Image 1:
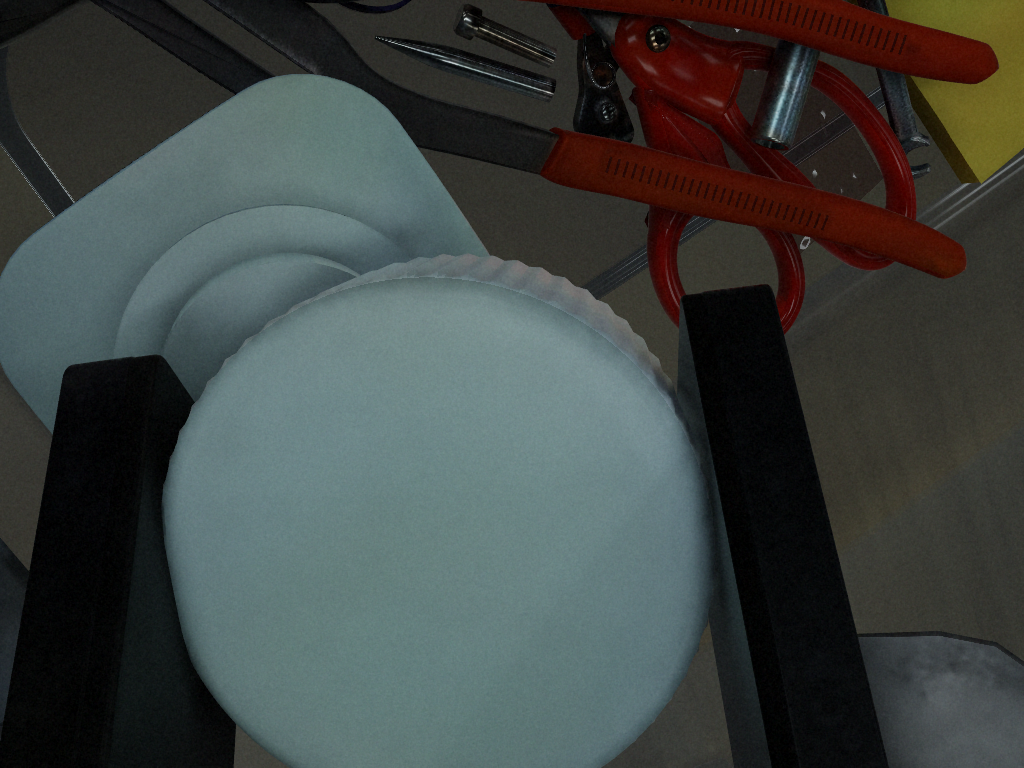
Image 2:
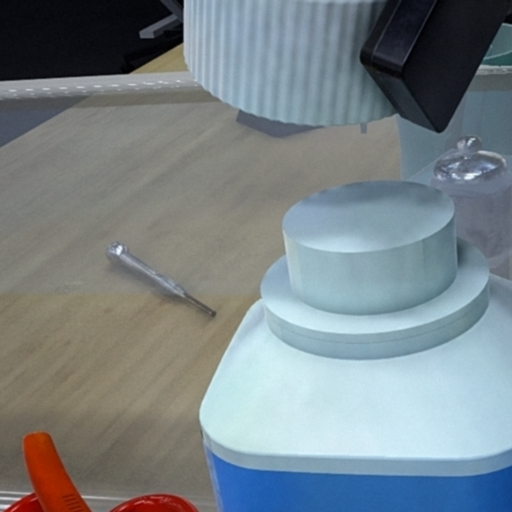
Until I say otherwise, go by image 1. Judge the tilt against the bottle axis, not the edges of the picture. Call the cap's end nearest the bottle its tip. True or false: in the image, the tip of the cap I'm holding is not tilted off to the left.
True
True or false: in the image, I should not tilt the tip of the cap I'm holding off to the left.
False
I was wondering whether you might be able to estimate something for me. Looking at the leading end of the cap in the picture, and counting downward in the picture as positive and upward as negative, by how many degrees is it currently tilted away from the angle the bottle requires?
+2°
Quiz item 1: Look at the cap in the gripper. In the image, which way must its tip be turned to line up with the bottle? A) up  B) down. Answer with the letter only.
A
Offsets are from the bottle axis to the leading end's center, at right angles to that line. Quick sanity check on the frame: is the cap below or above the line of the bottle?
Below
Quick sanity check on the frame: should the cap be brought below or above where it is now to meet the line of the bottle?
Above
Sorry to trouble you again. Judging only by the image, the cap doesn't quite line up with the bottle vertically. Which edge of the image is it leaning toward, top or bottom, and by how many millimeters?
Bottom, 3.9 mm
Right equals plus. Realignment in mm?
-13.4 mm
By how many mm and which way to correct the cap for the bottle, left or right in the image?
13.4 mm left
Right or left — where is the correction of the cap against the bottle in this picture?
Left
